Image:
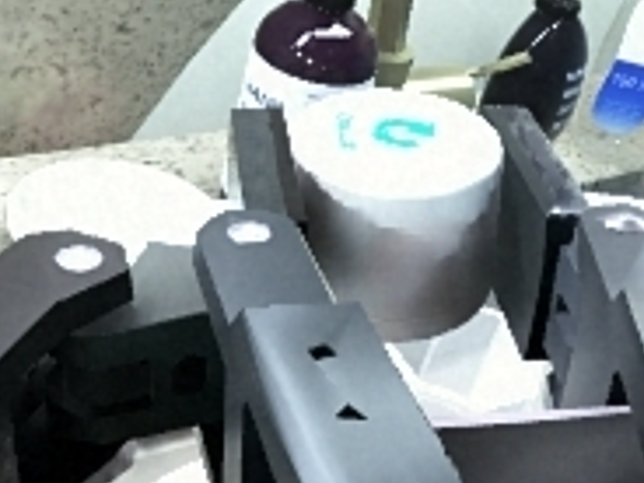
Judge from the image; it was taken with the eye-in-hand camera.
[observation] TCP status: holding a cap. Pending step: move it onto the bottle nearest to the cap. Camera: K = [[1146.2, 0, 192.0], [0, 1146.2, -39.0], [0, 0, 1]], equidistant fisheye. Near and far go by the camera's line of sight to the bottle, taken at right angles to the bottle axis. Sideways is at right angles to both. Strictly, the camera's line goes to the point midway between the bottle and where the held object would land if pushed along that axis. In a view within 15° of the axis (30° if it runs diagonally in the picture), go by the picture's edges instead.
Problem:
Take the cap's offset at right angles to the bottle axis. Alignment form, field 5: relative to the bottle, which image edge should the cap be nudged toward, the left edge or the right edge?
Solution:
Right edge
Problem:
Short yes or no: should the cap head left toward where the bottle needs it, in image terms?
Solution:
No
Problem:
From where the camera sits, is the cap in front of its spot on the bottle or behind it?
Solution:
in front
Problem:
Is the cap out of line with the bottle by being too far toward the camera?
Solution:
Yes
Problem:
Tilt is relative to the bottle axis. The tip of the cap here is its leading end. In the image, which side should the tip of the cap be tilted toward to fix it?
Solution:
Left
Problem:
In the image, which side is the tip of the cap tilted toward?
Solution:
Right
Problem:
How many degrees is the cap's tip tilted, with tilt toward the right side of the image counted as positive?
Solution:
9°
